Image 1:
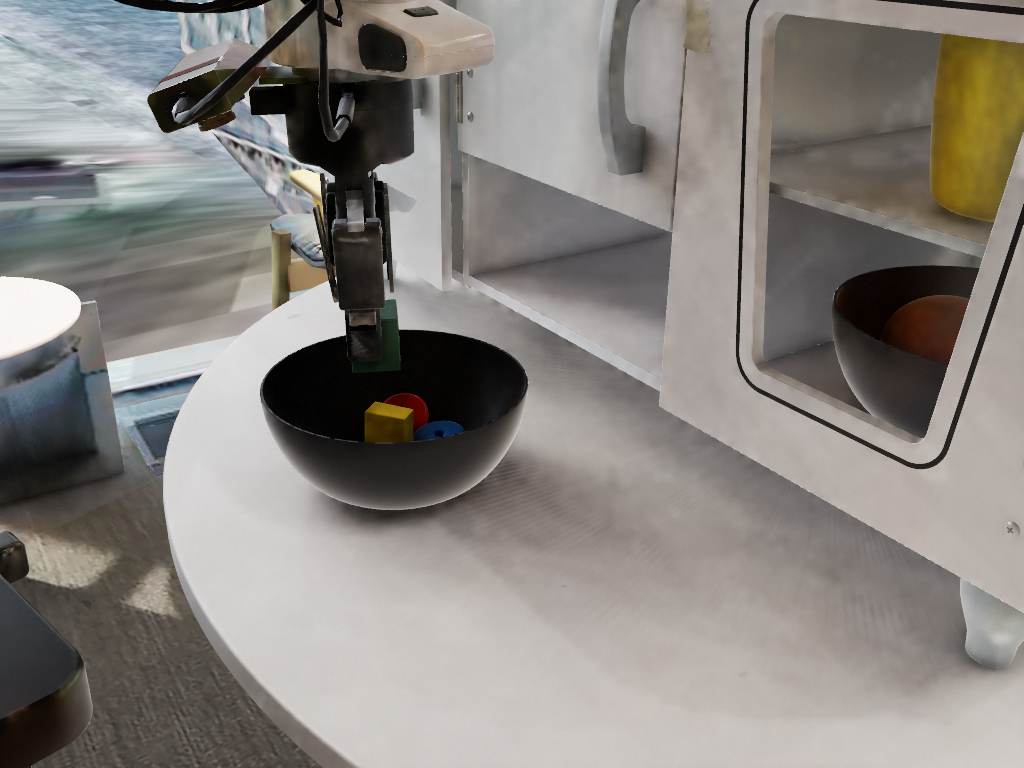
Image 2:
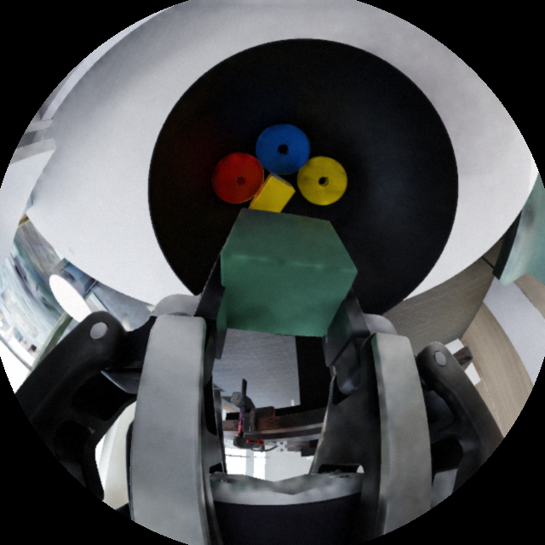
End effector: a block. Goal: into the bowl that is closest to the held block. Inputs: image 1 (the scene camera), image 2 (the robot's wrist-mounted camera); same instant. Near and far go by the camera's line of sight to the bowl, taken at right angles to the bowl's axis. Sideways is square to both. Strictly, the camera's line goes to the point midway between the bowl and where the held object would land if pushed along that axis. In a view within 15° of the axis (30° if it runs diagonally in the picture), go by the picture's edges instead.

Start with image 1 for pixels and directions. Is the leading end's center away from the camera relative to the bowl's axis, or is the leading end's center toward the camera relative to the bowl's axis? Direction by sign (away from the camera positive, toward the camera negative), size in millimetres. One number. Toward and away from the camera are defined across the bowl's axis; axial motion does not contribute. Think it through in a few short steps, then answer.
Image 1: leading end at (376, 360), bowl at (395, 380)
Image 2: leading end at (280, 245), bowl at (325, 222)
Let g be the gap along the axis, d the offset away from image 1's camera, and s the offset to the right in image 1
s ≈ -12.0 mm
In image 1 it looks 13.2 mm out along the axis: 0.9 g + 0.43 d = 13.2
In image 2 it looks -1.8 mm out along the axis: 0.44 g - 0.64 d - 0.63 s = -1.8
Solving: g = 5.8 mm, d = 18.6 mm
Answer: 18.6
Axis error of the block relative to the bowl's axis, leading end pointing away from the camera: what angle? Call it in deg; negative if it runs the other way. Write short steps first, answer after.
Leading end at (376, 360)
20 mm back along its center line: (374, 332)
If it were straight, that would be at (374, 332)
The difference has a component of 0.1 px away from the camera
At about 0.59 px/mm, that's 0.1 / 0.59 = 0.2 mm
Its back end leans asin(0.2 / 20) = 1° that way, so its leading end points toward the camera
Answer: -1
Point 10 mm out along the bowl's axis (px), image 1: (395, 365)
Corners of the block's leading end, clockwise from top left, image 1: (352, 351), (398, 348), (401, 370), (352, 373)
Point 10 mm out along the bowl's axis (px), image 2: (331, 232)
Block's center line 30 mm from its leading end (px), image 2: (282, 292)
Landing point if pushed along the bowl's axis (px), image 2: (280, 239)
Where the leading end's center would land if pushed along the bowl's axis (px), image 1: (376, 368)
